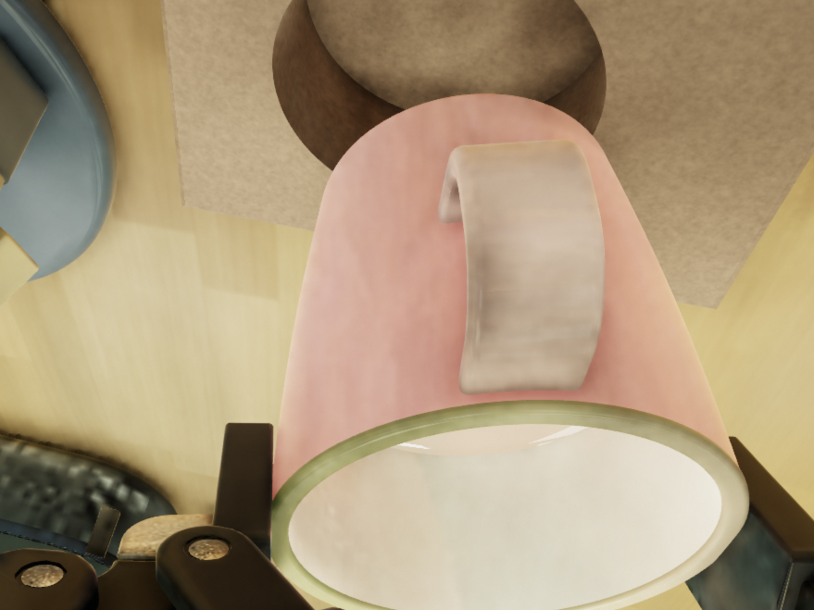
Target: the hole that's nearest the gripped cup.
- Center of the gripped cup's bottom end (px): (462, 203)
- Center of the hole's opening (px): (432, 90)
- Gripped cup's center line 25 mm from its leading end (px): (474, 314)
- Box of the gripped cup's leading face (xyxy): [322, 88, 609, 295]
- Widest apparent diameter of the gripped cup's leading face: 290 px
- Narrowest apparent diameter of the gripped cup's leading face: 203 px
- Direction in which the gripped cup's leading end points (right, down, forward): [0.03, -0.85, 0.53]
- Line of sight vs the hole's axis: 41°
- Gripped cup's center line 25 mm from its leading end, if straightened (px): (438, 315)
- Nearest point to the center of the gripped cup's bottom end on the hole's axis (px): (411, 174)

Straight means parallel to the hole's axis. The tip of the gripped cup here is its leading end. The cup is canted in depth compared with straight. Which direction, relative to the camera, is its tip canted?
Away from the camera

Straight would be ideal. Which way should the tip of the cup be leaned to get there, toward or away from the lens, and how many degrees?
Toward the lens, 3°

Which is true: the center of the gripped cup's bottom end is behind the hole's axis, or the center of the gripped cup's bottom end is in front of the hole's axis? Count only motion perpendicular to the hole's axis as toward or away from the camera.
Behind

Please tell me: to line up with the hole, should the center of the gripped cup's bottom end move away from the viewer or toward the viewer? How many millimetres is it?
4.3 mm toward

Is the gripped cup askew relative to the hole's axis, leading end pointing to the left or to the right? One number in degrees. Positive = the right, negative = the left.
-13

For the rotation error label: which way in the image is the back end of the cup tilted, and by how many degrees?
Right, 13°
